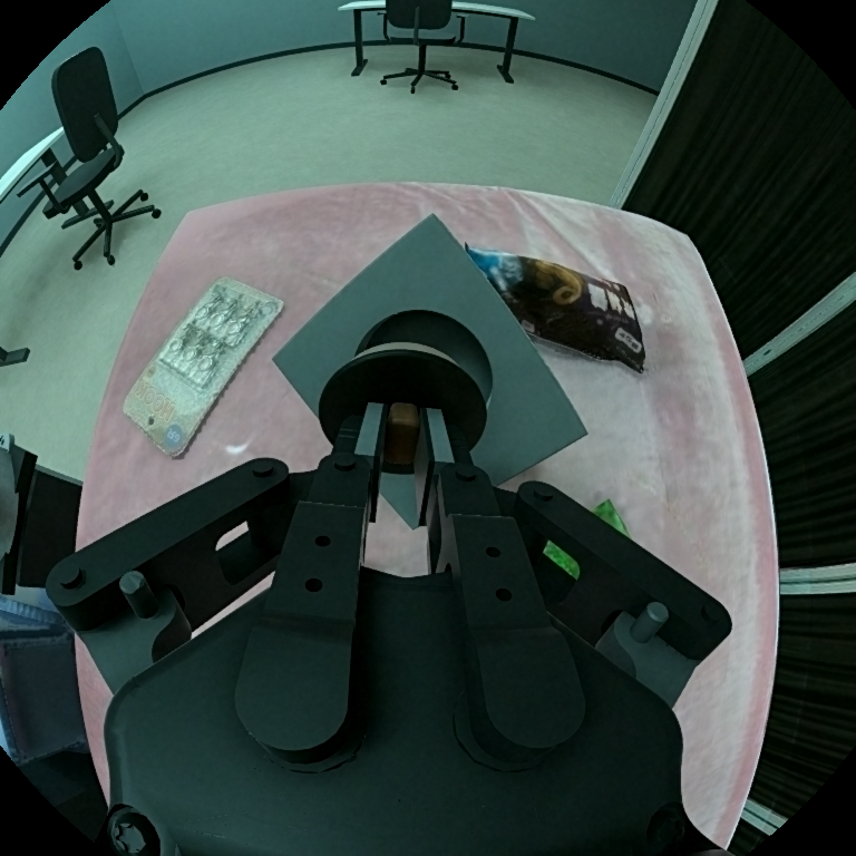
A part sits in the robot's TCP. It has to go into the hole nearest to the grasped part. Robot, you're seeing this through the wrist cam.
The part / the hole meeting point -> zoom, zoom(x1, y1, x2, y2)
zoom(330, 220, 570, 460)
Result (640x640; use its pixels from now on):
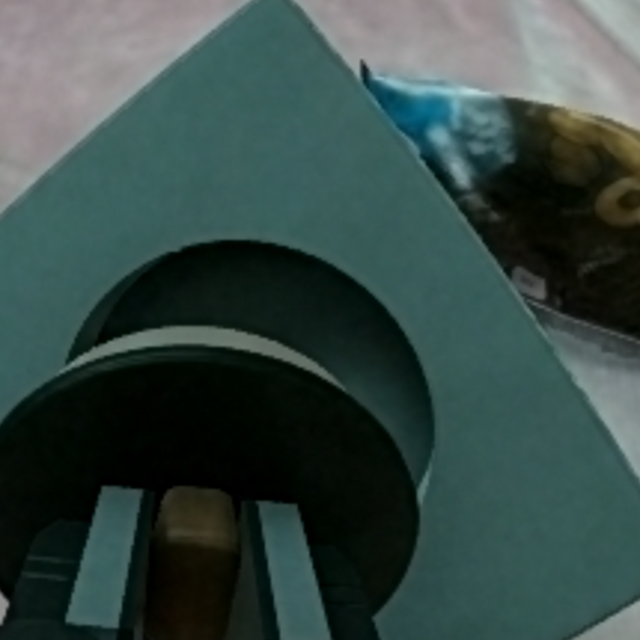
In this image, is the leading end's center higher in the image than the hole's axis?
yes
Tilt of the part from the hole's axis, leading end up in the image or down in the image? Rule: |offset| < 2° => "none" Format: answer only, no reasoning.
up
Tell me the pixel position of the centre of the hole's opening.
[238, 433]
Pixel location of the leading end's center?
[196, 475]
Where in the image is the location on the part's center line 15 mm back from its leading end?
[192, 550]
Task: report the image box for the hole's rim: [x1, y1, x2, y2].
[58, 240, 434, 609]
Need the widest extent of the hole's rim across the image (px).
384
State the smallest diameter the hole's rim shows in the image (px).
360
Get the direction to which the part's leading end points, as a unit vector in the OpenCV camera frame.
[-0.01, -0.72, 0.70]
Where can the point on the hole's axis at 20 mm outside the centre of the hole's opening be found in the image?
[210, 469]
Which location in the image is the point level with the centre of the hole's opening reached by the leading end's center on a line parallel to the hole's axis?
[236, 427]
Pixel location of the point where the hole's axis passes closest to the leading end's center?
[199, 482]
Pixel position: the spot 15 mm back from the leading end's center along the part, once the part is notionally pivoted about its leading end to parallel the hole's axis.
[167, 510]
